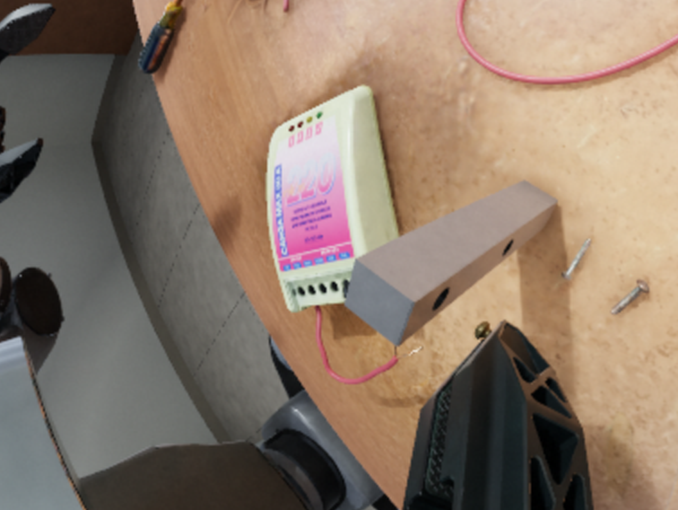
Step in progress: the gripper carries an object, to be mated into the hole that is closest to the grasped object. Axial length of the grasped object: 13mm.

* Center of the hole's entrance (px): (441, 299)
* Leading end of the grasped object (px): (477, 326)
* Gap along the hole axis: 11.7 mm
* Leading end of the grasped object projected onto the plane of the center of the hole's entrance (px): (444, 303)
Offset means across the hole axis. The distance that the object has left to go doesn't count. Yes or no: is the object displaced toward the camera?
No
